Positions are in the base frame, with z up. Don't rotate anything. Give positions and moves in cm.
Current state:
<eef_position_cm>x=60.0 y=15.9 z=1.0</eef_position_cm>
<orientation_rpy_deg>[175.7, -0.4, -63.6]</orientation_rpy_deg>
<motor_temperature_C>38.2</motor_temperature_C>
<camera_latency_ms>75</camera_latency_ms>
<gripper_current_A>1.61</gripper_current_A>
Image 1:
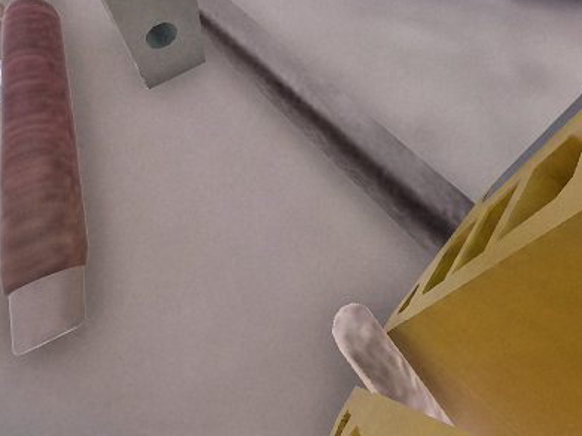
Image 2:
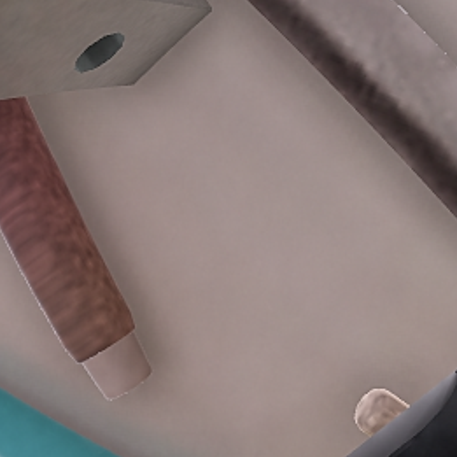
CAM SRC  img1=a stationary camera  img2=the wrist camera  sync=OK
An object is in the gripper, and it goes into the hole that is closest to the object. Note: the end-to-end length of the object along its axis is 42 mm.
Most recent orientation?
[175.7, -0.4, -63.6]
